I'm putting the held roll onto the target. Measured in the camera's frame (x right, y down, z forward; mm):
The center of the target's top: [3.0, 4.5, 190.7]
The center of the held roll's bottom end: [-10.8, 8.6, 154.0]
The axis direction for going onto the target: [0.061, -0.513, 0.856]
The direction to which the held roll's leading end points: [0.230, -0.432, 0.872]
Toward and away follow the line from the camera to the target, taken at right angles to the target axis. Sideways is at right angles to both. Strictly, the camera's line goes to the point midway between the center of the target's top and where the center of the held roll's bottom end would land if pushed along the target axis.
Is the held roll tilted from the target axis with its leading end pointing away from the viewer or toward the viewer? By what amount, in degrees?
Away, 3°
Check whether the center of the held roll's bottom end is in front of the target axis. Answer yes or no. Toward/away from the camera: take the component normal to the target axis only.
Yes
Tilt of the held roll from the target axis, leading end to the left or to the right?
Right
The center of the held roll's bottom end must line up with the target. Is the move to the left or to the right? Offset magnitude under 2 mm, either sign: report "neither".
Right
